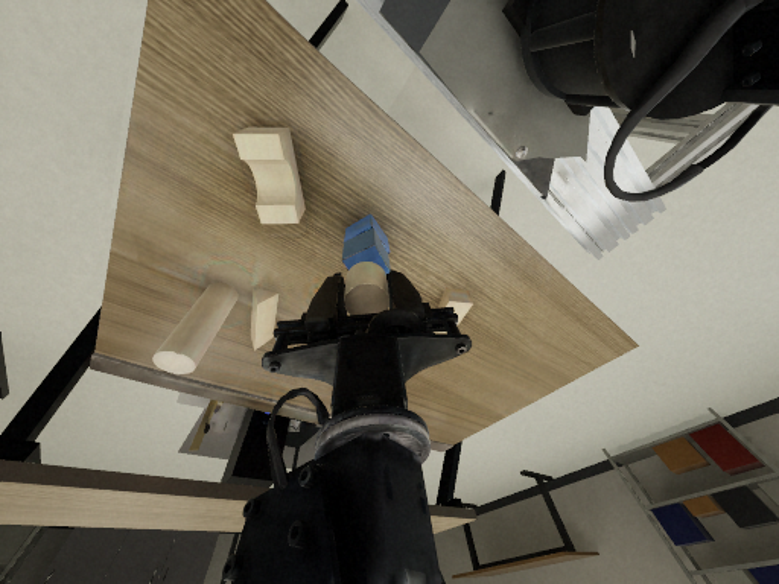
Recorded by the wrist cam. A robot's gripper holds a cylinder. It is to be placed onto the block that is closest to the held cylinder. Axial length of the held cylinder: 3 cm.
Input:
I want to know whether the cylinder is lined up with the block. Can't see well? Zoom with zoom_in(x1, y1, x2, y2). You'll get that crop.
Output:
zoom_in(260, 200, 420, 360)
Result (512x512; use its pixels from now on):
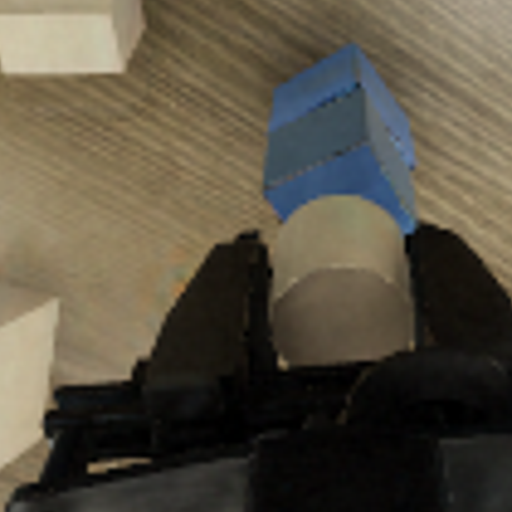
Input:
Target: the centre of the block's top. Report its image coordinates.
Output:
(341,213)
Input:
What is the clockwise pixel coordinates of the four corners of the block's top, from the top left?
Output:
(255,191), (368,138), (422,233), (317,279)
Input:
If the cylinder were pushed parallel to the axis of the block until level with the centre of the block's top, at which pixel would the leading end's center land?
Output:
(340,214)
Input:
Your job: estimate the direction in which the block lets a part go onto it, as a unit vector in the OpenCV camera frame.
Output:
[-0.08, -0.62, 0.78]
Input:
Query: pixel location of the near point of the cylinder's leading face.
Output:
(339,193)
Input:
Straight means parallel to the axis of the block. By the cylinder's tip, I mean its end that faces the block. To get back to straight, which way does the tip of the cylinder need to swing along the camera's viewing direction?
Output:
Toward the camera
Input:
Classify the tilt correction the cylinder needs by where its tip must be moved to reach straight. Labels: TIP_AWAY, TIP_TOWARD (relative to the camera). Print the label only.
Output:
TIP_TOWARD
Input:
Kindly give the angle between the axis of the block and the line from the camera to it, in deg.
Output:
33°
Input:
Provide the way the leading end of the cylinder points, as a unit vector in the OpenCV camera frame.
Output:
[-0.09, -0.55, 0.83]
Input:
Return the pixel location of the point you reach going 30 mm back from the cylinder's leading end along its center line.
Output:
(342,328)
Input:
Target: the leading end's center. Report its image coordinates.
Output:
(341,252)
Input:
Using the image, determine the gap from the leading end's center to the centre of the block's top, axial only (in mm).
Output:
15.7 mm
